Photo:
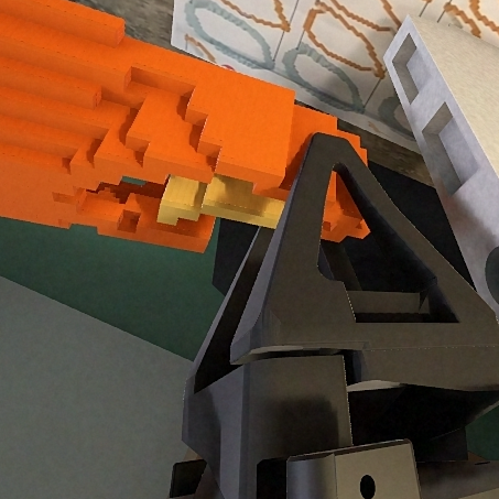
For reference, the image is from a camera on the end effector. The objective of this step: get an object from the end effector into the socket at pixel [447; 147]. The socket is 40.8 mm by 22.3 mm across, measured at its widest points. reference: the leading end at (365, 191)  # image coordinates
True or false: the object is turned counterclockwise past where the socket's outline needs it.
False
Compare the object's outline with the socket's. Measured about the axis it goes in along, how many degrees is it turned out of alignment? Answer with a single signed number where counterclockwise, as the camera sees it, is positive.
-4 degrees
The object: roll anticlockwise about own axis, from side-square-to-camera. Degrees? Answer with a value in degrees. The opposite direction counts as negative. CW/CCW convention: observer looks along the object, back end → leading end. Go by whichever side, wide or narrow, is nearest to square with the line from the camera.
36
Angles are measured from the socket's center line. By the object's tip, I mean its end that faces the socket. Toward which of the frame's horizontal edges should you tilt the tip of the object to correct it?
Toward the top edge
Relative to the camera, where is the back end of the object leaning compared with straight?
Away from the camera
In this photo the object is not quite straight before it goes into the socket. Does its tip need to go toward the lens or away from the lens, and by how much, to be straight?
Away from the lens, 4°
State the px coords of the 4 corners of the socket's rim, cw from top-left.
(445, 101), (480, 168), (449, 197), (421, 131)
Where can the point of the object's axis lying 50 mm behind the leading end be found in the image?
(249, 161)
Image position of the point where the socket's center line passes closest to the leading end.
(371, 135)
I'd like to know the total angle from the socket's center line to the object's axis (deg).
9°
